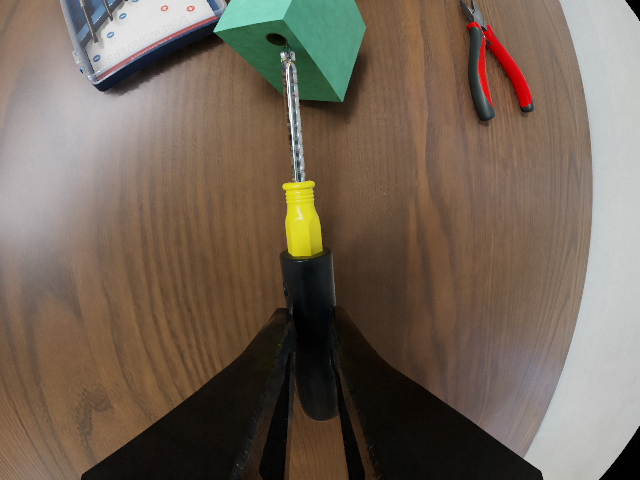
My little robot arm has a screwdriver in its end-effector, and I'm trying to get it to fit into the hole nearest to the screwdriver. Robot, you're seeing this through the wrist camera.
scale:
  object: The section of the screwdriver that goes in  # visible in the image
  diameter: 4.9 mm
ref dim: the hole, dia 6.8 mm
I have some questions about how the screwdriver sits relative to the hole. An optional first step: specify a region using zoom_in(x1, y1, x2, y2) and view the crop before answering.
zoom_in(230, 10, 350, 130)
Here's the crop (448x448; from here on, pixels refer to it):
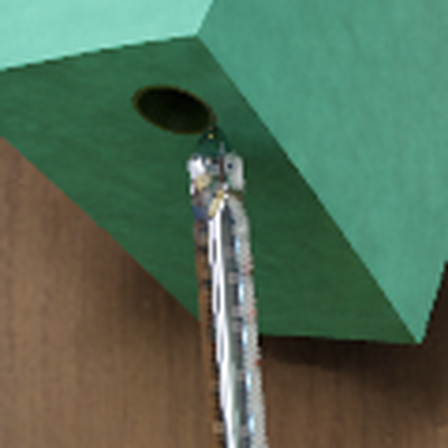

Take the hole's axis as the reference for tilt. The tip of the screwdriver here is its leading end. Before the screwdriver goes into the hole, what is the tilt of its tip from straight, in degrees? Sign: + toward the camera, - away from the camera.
+5.1°

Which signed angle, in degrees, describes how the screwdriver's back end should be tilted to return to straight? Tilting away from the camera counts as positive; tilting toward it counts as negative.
-5.1°

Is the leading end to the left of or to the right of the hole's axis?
right

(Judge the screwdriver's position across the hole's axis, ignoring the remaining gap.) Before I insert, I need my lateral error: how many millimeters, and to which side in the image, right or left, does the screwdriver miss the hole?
3.8 mm, right

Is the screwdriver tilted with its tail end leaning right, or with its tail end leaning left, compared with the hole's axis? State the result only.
right

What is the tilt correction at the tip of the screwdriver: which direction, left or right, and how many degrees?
Right, 23.6°

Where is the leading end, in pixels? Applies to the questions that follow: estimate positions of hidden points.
[212, 126]

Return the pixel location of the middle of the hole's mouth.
[174, 110]

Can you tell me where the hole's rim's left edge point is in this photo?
[138, 98]

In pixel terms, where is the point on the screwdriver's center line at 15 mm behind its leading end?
[224, 277]

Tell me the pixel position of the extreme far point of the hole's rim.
[167, 128]

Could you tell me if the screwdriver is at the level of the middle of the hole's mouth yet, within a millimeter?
yes

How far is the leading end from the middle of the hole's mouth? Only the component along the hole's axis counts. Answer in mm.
0.6 mm

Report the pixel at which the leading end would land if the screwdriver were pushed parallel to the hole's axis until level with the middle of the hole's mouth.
[214, 121]

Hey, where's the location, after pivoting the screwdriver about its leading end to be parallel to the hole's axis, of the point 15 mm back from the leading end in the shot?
[157, 261]

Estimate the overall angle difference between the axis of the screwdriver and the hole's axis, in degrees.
24.1
